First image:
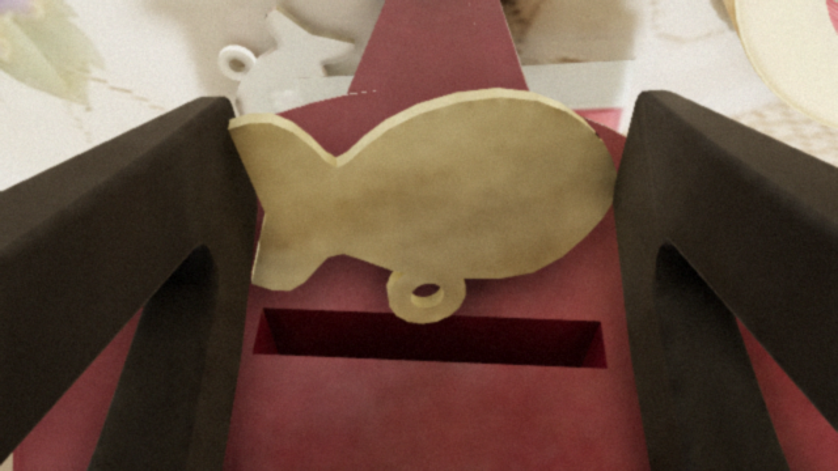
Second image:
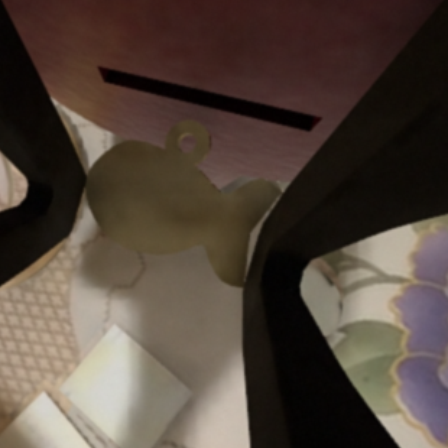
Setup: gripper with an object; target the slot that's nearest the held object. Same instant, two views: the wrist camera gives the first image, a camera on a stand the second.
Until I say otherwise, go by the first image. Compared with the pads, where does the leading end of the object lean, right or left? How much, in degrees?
2° left
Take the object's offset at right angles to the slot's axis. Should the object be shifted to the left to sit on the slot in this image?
No
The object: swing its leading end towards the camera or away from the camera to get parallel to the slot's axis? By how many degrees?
14° away
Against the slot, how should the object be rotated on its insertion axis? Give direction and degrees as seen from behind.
Clockwise 11°
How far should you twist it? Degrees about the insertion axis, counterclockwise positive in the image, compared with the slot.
-11
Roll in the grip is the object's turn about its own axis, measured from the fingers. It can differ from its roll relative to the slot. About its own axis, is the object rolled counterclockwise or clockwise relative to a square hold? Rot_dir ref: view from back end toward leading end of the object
counterclockwise
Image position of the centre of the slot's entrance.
(429,337)
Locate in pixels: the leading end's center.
(425,317)
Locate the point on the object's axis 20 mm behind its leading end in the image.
(429,184)
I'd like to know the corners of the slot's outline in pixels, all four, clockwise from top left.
(262,307), (600,321), (607,369), (252,353)
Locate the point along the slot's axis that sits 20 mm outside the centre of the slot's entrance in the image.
(432,245)
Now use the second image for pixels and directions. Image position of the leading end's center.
(194,121)
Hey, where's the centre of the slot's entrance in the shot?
(200,97)
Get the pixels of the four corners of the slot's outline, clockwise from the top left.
(96,65), (323,117), (309,131), (104,82)
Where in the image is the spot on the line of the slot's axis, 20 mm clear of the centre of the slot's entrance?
(169,187)
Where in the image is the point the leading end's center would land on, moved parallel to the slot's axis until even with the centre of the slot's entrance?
(203,97)
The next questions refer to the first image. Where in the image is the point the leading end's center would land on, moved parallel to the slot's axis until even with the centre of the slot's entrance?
(424,339)
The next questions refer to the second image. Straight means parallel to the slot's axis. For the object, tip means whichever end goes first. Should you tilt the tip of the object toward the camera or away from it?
away
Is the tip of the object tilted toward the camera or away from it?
toward
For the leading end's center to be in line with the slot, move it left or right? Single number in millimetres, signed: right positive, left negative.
-1
